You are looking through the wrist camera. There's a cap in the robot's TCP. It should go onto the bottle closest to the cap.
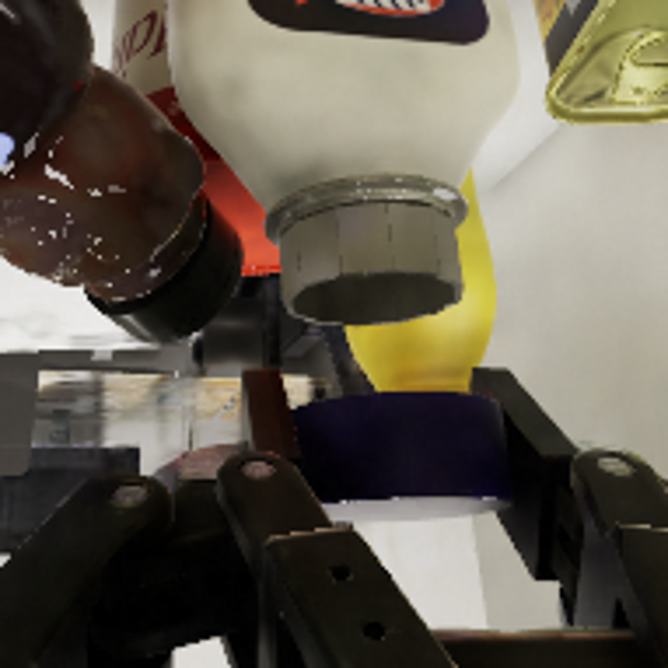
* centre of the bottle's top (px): (372, 301)
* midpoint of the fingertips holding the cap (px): (372, 411)
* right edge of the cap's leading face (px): (500, 408)
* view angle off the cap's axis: 78 degrees
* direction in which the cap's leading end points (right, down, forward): [-0.01, -0.89, 0.47]

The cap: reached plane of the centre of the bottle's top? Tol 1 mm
no
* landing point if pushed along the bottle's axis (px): (374, 304)
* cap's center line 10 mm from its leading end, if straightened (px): (391, 470)

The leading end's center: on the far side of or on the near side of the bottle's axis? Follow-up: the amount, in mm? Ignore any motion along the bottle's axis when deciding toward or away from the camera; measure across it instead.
Hard to tell from this view: probably between 0.0 mm and 10.0 mm to the far side. A closer look or another angle would help.

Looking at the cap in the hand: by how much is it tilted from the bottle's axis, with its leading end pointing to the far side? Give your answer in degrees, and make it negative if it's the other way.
+2

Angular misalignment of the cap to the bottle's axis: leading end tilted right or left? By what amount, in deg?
0 degrees
